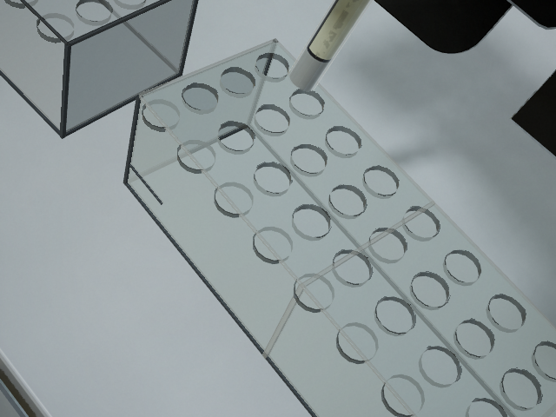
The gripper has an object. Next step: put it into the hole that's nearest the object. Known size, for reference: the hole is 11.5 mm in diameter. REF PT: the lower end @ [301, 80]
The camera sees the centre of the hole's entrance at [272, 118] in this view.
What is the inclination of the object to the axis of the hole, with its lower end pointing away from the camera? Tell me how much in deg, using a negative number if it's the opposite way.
-7
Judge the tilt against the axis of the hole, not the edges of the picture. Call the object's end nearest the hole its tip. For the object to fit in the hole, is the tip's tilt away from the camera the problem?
No
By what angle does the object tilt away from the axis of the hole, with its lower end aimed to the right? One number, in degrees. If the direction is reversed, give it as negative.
-11
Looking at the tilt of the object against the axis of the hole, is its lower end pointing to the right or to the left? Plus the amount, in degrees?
left, 11°
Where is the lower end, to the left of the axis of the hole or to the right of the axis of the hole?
right
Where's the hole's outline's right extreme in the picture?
[289, 124]
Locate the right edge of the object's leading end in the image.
[315, 88]
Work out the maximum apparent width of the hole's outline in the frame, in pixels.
36 px
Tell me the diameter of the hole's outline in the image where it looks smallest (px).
25 px
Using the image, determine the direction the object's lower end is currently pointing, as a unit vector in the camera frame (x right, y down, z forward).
[-0.43, 0.60, 0.67]
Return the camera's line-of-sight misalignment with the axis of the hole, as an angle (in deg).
44°
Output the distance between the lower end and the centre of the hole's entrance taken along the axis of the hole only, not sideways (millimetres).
18.9 mm
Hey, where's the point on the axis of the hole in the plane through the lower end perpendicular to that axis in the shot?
[286, 77]
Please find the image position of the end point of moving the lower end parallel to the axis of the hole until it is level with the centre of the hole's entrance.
[287, 121]
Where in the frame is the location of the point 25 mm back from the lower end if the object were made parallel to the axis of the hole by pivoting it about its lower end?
[323, 19]
